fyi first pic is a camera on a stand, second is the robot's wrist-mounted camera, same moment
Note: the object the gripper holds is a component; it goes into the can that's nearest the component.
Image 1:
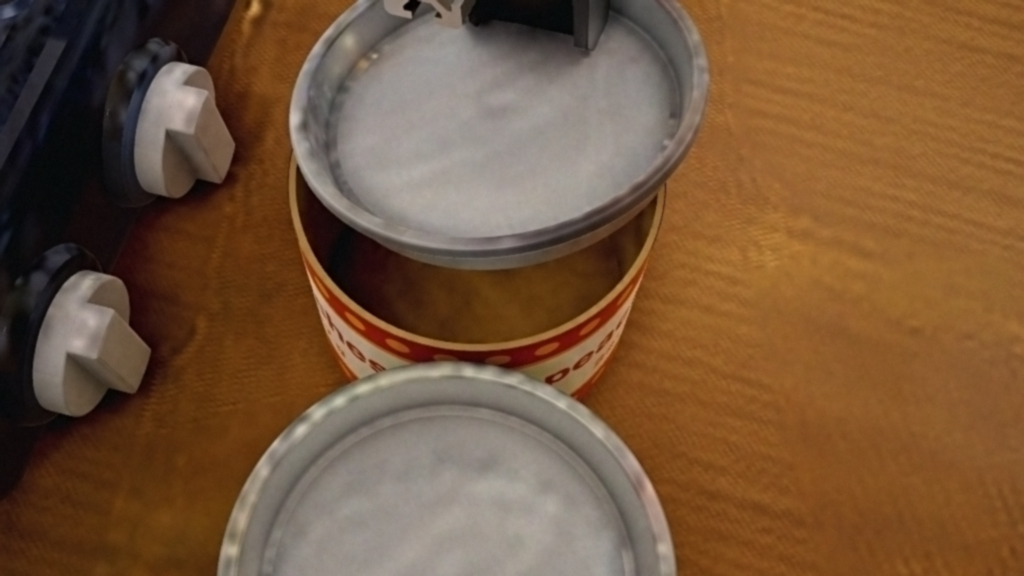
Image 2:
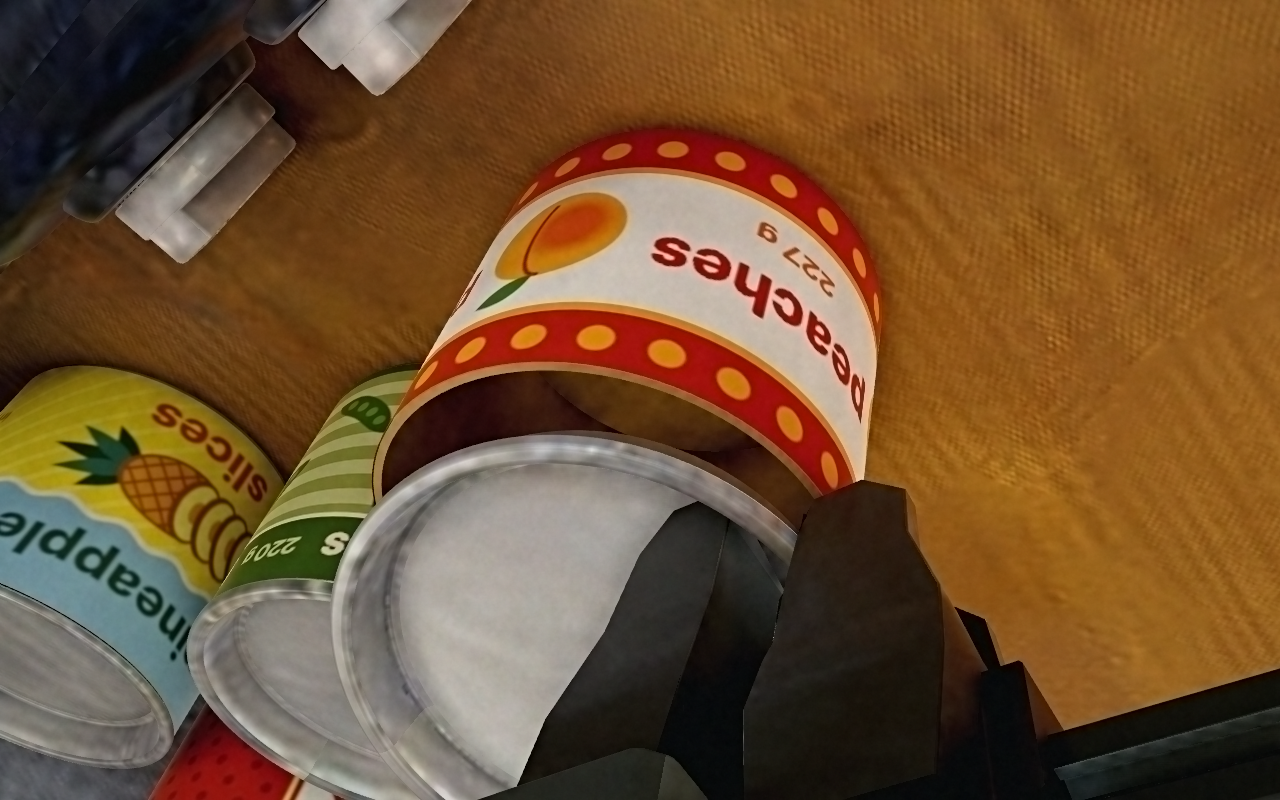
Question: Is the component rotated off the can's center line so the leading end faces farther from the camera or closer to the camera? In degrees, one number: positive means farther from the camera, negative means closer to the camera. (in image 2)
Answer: 16
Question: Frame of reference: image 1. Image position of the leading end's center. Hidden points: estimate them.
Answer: [503, 123]
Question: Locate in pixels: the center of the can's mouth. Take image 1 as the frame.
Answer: [477, 175]
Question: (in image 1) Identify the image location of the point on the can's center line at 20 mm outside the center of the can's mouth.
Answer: [478, 115]
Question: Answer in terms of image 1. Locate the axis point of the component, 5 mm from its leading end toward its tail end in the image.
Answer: [499, 102]
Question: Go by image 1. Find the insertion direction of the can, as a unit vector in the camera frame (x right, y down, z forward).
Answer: [-0.03, 0.39, 0.92]
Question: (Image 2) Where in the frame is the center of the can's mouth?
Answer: [604, 548]
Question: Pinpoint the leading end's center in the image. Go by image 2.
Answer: [610, 642]
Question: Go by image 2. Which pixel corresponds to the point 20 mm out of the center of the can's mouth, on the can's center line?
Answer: [561, 674]
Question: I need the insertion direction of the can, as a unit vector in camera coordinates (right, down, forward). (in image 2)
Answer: [0.24, -0.67, 0.70]
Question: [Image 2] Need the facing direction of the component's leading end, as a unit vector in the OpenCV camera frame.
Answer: [0.23, -0.44, 0.87]
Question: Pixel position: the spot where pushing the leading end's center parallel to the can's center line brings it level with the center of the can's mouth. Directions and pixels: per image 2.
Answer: [637, 556]
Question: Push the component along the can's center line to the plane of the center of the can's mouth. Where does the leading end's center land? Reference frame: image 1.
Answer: [501, 164]
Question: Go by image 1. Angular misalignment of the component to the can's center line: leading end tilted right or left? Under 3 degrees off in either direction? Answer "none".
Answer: right
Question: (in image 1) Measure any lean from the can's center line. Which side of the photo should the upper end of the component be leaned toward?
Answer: The right.
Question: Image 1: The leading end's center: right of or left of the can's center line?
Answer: right
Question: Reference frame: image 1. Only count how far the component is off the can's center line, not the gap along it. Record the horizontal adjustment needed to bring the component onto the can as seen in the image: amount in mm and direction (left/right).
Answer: 4.0 mm left
